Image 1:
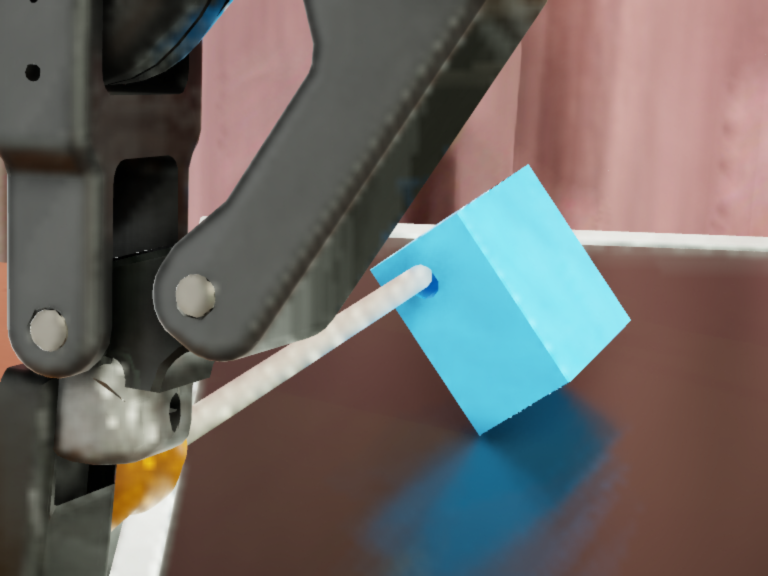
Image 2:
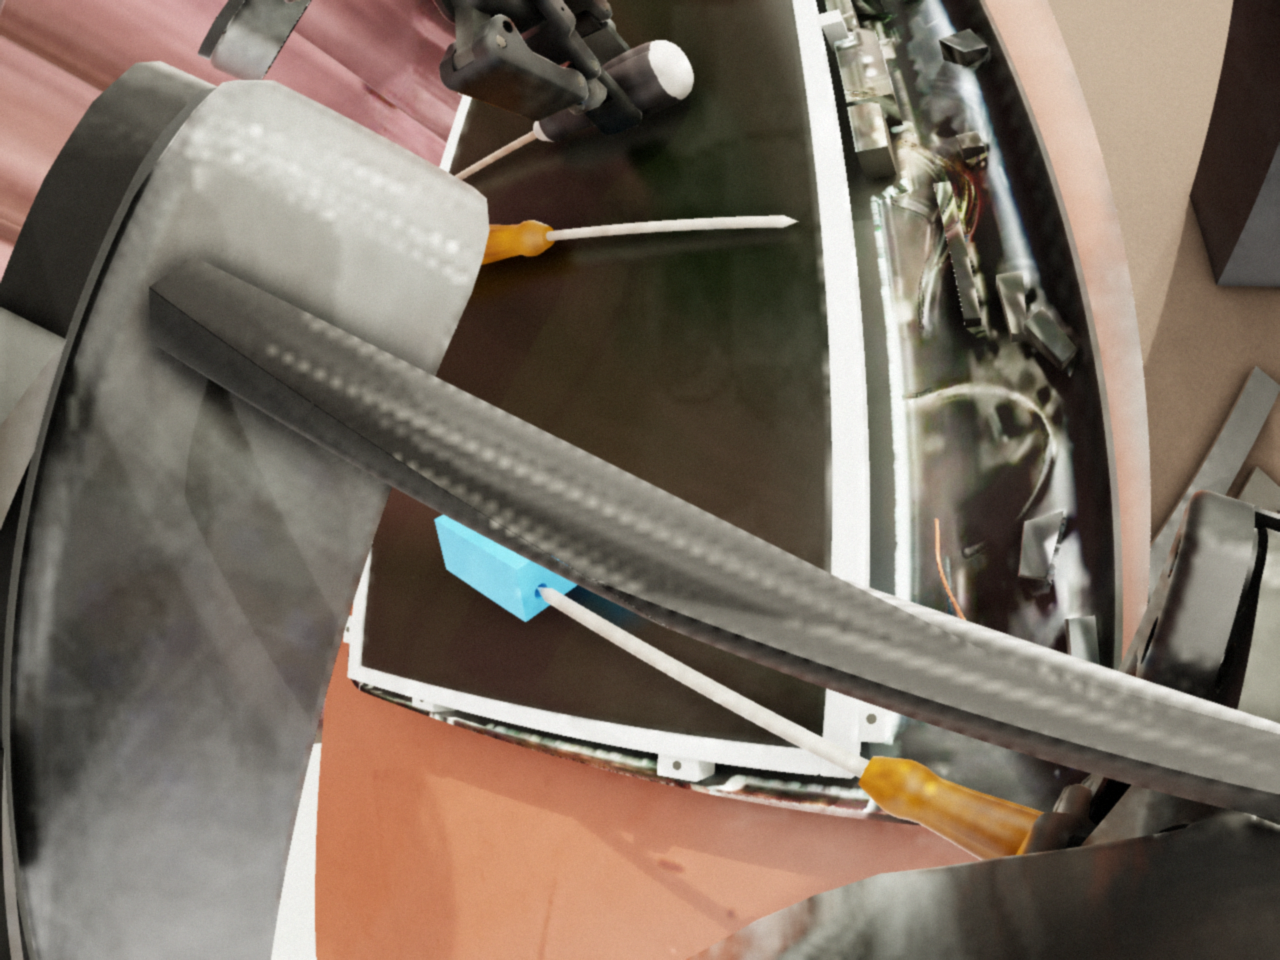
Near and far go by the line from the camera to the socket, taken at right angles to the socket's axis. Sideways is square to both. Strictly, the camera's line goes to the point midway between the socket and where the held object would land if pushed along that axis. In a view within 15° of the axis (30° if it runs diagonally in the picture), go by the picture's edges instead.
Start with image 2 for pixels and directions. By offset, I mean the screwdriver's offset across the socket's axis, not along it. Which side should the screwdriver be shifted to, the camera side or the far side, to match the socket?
The far side, 3.5 mm.
